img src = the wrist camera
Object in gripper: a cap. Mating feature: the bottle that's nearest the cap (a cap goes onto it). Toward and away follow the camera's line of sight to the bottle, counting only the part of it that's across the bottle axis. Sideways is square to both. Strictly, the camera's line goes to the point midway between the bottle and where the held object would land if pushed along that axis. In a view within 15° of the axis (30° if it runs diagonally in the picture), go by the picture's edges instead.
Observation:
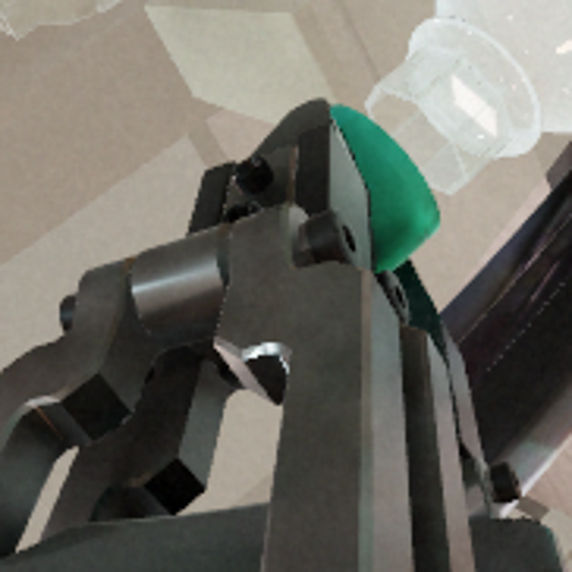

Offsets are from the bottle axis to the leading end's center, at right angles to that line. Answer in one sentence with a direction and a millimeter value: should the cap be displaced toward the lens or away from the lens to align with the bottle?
It should be displaced 7.4 mm toward the lens.
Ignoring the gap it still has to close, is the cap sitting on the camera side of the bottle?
No
